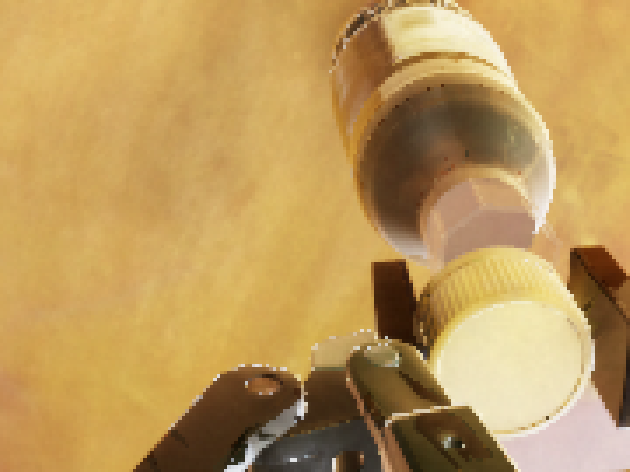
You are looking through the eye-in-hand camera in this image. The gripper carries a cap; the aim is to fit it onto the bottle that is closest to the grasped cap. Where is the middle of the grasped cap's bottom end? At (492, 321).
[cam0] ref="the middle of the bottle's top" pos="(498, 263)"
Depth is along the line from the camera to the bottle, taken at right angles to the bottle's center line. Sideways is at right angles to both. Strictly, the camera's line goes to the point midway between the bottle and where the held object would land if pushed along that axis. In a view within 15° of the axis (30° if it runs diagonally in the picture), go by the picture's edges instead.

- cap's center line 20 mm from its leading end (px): (513, 373)
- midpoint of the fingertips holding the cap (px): (486, 296)
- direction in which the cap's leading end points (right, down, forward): [-0.03, -0.39, 0.92]
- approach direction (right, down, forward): [-0.02, -0.41, 0.91]
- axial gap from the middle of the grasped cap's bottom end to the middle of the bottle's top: 8.2 mm
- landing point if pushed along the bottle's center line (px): (485, 303)
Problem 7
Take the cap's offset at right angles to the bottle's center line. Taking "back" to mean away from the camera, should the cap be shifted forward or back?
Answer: forward
